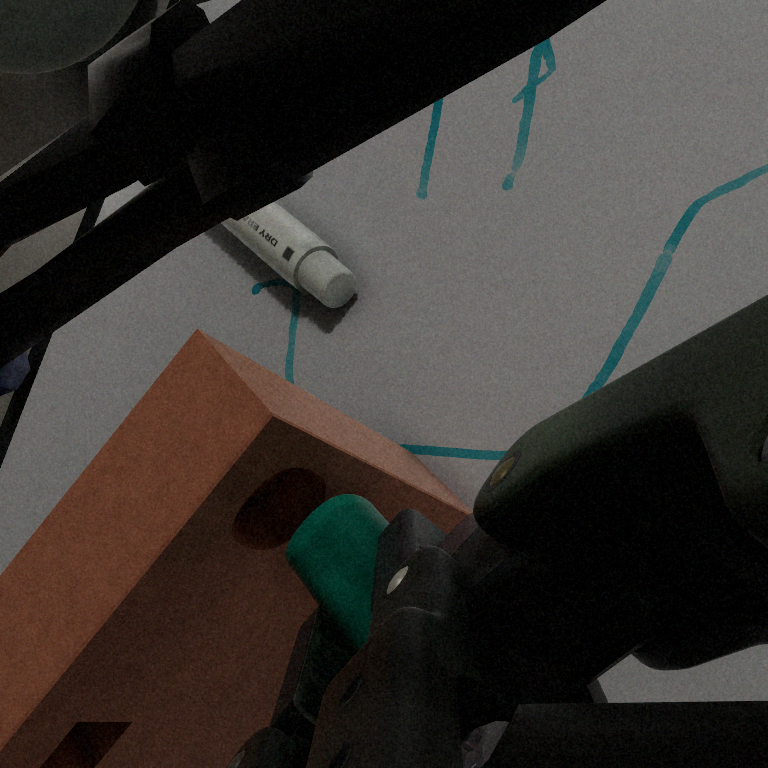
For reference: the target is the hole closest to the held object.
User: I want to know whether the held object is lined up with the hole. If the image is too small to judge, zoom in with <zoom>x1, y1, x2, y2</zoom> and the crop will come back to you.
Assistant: <zoom>200, 370, 460, 630</zoom>
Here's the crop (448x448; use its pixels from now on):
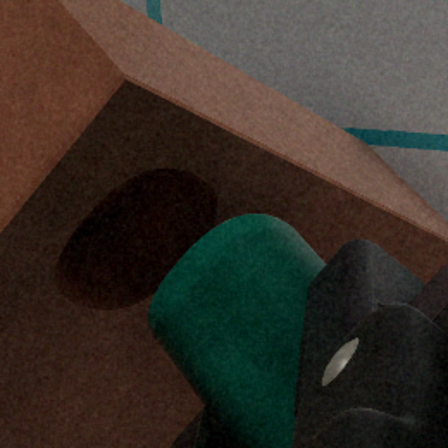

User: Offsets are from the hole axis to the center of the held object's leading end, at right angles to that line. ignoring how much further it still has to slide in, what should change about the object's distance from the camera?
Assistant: make it closer

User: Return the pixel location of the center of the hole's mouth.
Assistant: (139, 241)

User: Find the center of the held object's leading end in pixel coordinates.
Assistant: (224, 281)

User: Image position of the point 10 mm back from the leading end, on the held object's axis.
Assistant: (275, 343)

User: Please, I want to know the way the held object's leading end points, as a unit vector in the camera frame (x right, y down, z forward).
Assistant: [-0.57, -0.53, 0.63]

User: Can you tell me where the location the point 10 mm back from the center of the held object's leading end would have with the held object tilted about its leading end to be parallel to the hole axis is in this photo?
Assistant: (277, 344)

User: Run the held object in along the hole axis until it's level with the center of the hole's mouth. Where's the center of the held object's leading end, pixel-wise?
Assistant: (183, 230)
